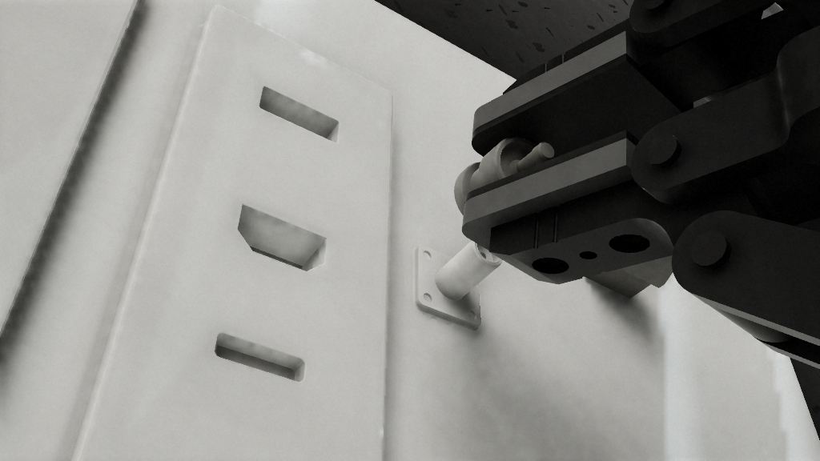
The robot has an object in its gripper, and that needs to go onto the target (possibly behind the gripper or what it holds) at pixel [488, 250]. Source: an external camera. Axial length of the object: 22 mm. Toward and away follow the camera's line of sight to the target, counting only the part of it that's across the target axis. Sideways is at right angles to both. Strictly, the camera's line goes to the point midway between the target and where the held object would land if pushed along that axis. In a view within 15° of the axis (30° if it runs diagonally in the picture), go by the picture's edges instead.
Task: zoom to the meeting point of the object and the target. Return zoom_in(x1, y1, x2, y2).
zoom_in(340, 60, 620, 340)
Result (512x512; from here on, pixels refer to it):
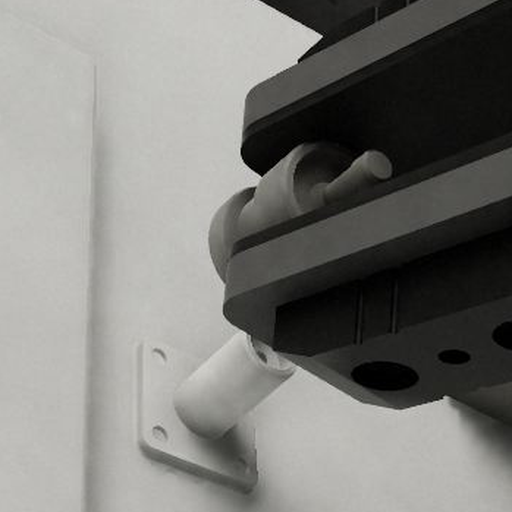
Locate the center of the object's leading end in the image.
[264, 256]
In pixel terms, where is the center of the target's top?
[271, 347]
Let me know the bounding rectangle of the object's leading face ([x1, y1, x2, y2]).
[206, 196, 320, 317]
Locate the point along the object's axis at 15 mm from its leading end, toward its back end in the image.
[339, 196]
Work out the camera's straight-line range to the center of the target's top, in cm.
17.6 cm
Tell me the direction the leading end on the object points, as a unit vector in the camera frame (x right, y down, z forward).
[-0.44, 0.38, 0.81]
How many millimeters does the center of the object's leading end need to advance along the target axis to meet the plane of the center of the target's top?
13.2 mm
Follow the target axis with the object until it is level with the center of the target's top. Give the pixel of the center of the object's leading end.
[196, 320]
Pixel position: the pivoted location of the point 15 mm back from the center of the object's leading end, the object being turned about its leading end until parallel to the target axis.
[349, 174]
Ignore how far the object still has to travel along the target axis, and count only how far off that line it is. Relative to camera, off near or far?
Near
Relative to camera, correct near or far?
Far
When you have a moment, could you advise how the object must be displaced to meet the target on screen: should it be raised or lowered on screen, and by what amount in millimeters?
Lowered, 8.5 mm
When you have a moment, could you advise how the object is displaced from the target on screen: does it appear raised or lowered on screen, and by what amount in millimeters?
Raised, 8.5 mm
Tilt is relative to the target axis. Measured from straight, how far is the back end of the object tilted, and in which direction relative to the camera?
14.9°, toward the camera
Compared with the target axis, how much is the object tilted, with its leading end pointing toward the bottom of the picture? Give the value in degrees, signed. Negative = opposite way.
-3.9
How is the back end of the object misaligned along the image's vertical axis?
Tilted down
